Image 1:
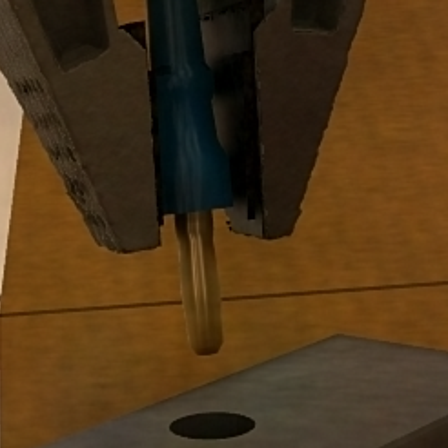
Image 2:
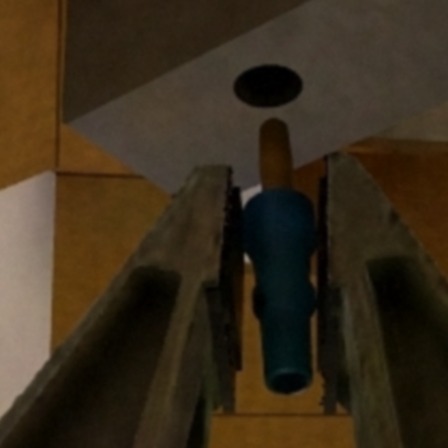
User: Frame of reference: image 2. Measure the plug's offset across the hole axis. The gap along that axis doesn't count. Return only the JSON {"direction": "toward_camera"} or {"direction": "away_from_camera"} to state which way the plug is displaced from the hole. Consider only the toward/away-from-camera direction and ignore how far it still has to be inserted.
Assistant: {"direction": "toward_camera"}
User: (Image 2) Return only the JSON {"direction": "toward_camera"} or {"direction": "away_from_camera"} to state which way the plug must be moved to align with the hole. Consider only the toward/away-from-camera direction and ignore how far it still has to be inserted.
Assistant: {"direction": "away_from_camera"}
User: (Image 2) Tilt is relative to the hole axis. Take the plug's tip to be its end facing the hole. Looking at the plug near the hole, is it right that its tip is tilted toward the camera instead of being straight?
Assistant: No
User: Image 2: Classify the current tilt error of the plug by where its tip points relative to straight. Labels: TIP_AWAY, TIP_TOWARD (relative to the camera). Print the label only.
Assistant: TIP_AWAY
